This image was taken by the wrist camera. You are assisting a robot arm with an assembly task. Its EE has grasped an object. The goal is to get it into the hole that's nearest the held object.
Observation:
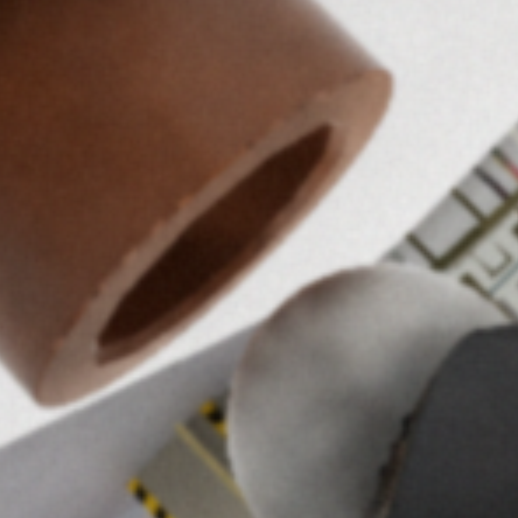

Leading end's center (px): (278, 313)
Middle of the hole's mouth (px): (226, 245)
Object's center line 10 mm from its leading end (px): (357, 393)
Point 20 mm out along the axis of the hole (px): (382, 409)
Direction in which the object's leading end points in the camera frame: [-0.70, -0.67, 0.27]
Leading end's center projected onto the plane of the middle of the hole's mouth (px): (219, 251)
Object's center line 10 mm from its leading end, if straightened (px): (357, 396)
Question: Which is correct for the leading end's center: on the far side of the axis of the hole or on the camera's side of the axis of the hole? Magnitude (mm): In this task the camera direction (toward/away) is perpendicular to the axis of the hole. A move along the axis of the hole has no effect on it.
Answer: Camera's side, 0.1 mm
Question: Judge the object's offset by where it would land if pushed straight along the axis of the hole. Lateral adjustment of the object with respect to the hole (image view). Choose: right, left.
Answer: Right
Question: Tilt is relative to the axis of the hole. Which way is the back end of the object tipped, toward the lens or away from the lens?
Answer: Toward the lens
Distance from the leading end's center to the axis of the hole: 0.8 mm
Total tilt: 9 deg
